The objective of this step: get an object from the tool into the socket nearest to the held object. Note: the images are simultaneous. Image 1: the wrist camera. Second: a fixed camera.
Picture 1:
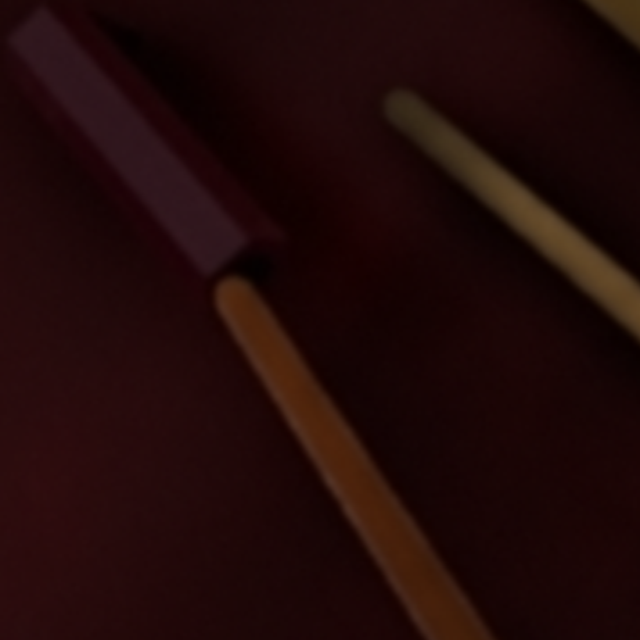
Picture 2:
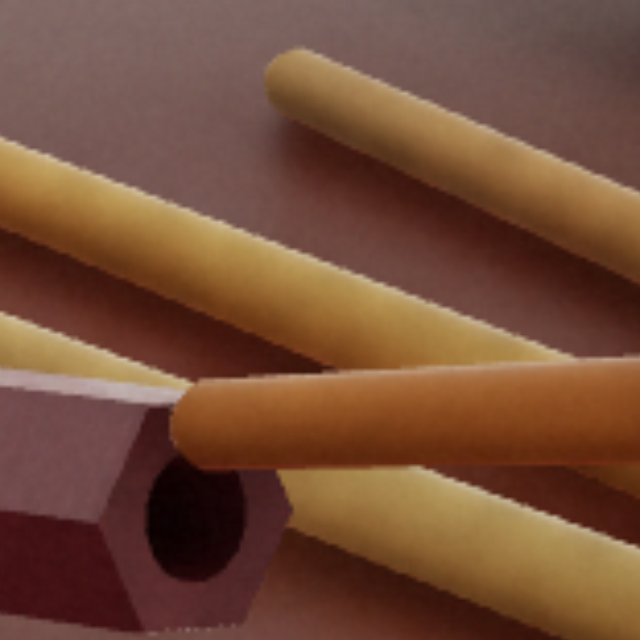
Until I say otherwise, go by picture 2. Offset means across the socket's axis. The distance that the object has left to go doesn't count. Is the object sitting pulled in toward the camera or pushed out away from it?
Pulled in toward the camera, 2.7 mm.

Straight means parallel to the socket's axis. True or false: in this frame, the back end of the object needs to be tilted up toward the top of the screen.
False

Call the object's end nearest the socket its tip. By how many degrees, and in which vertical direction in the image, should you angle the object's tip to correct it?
5° up

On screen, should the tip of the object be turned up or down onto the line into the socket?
up

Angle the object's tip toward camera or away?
toward

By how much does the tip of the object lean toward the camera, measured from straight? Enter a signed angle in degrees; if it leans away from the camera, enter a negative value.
-6°

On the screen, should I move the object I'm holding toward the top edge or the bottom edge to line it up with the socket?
bottom
